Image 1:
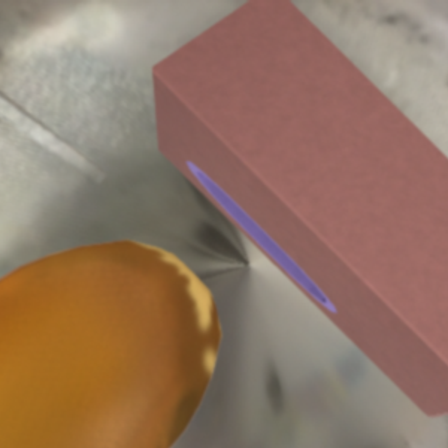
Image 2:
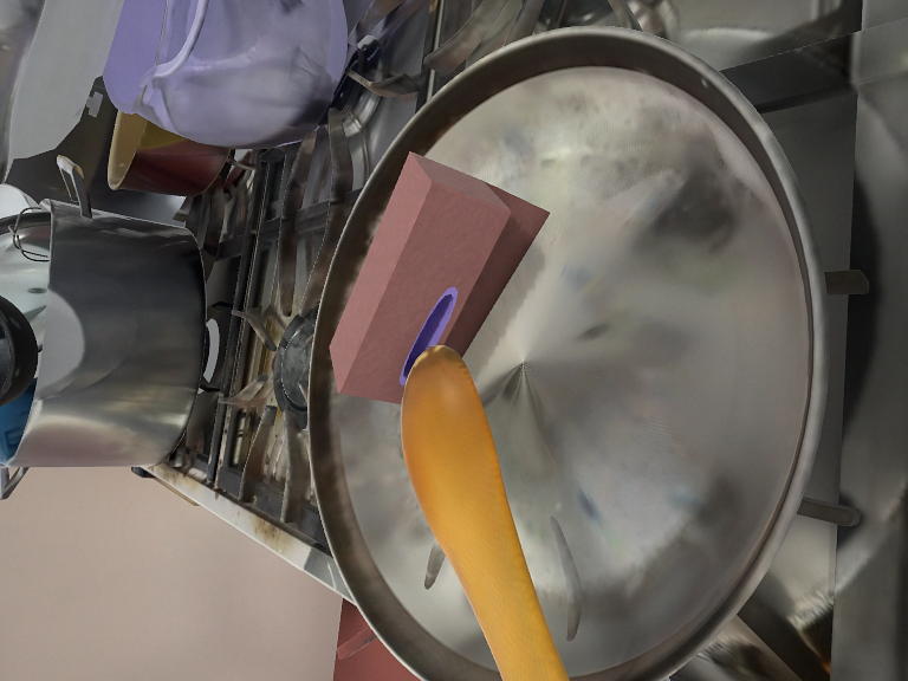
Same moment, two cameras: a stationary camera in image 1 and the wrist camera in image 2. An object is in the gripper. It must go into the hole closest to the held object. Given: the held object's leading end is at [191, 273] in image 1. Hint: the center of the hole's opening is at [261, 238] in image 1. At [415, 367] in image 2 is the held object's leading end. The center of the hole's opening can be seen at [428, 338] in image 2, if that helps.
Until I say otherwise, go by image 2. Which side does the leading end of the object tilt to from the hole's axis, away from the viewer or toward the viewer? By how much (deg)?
1 degree toward
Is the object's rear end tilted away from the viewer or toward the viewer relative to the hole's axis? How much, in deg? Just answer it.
1 degree away
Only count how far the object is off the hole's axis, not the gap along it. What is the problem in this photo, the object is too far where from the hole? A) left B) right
A
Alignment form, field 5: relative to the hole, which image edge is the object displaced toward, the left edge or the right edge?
Left edge
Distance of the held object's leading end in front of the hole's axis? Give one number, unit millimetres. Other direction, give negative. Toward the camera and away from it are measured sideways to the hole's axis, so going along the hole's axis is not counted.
4.3
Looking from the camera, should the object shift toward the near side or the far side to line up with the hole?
Far side
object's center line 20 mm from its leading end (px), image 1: [113, 340]
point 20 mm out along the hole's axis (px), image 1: [196, 295]
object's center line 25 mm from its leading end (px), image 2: [432, 412]
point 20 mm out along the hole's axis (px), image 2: [440, 368]
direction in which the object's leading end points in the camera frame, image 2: [-0.28, -0.56, 0.78]
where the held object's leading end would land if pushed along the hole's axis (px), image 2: [404, 338]
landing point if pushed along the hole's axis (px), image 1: [258, 215]
